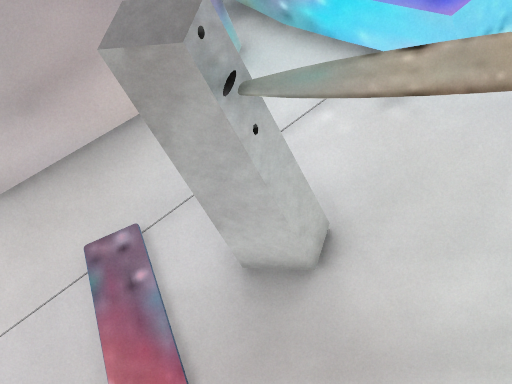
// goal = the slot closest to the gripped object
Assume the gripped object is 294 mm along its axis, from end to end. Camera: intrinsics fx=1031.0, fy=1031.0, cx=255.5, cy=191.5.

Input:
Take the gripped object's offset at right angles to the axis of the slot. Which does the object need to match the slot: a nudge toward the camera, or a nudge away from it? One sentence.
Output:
It needs a nudge toward the camera.
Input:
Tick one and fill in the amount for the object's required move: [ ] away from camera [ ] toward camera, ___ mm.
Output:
Toward camera, 1.2 mm
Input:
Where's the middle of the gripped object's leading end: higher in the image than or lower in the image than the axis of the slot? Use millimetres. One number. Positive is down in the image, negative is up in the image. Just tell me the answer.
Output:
2.1
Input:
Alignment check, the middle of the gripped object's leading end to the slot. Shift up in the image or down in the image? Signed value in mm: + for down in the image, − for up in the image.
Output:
-2.1
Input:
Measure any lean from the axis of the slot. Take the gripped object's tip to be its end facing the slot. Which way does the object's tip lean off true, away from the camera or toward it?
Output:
Toward
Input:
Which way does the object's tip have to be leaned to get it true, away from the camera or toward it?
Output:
Away
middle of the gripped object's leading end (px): (239, 88)
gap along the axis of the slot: 3.0 mm
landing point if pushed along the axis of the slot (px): (231, 89)
